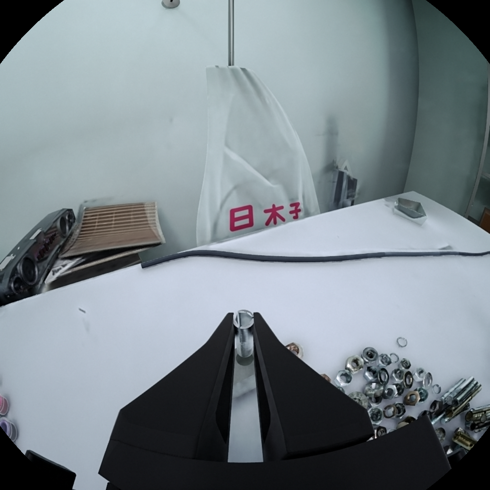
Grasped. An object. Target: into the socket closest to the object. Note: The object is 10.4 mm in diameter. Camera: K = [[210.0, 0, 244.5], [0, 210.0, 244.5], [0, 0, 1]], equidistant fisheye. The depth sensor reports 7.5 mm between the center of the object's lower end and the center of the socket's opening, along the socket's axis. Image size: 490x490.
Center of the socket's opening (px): [244, 358]
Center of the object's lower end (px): [244, 350]
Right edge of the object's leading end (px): [252, 349]
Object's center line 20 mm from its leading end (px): [244, 339]
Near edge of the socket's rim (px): [244, 365]
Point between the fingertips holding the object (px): [243, 321]
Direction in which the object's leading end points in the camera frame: [0.02, 0.74, 0.68]
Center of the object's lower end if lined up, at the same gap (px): [244, 353]
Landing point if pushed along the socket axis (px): [245, 354]
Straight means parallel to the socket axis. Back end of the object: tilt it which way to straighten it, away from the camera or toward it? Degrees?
Away from the camera, 9°
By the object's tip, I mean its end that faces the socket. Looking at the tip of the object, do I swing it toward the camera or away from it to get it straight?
Toward
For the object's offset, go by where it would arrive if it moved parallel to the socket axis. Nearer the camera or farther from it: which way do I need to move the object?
Nearer the camera.
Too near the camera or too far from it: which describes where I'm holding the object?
Too far from it.
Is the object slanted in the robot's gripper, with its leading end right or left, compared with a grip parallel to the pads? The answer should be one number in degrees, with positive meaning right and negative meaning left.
0
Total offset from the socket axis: 2.6 mm
